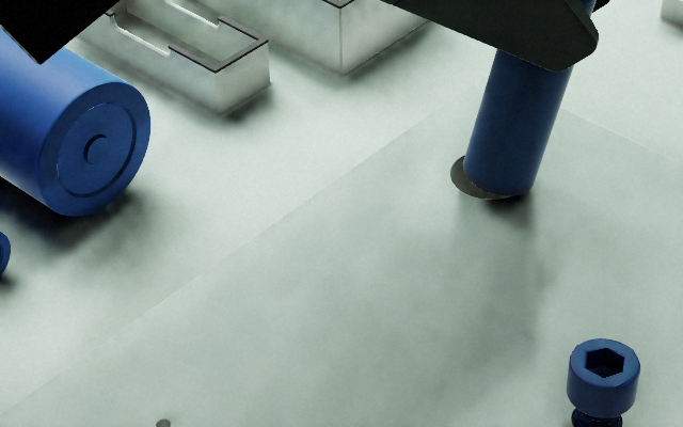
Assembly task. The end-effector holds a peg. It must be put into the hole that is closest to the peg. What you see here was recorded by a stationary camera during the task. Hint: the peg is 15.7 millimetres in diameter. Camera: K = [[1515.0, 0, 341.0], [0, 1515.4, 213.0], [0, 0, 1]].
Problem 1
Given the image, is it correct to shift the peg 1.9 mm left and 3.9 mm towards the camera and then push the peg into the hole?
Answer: Not yet. That move goes the wrong way. Tilt the peg's tail end 11.1° left, pivoting on its lower end. Move the peg 1.9 mm left and 3.9 mm away from the camera. Then slide it straight in.

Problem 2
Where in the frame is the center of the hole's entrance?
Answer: (489, 174)

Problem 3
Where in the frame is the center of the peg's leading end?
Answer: (498, 173)

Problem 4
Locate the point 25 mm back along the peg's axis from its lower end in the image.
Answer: (528, 79)

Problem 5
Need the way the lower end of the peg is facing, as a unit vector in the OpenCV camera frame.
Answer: [-0.18, 0.75, 0.63]

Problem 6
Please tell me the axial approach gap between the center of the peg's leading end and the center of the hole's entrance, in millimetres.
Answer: 3.3 mm

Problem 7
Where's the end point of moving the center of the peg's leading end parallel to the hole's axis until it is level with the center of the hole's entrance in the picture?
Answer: (497, 185)

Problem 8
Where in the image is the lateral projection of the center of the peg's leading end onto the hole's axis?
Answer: (490, 162)

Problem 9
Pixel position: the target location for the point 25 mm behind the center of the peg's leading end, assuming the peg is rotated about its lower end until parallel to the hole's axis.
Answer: (504, 77)
